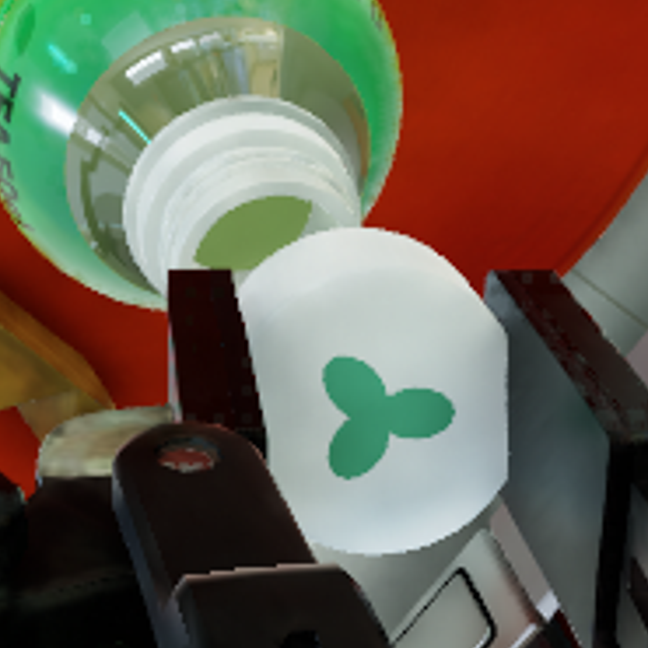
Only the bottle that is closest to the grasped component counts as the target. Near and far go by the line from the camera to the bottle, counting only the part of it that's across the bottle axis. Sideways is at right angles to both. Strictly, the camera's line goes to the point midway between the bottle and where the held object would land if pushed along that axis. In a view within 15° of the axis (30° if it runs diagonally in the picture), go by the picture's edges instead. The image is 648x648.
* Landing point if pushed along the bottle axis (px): (291, 246)
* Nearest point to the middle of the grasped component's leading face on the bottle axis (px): (329, 389)
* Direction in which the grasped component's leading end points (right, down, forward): [-0.02, -0.11, 0.99]
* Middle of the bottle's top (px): (272, 272)

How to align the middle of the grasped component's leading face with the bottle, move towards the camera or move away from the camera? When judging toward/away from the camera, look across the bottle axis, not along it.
Away

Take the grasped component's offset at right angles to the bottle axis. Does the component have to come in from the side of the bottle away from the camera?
No
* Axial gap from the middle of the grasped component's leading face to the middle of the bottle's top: 28 mm

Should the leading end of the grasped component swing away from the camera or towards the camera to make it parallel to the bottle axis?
Towards

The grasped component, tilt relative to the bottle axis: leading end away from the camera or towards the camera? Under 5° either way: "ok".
Away
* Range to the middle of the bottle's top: 20.6 cm

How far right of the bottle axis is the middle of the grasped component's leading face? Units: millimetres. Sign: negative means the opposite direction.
4

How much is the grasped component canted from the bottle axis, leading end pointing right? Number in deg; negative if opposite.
1
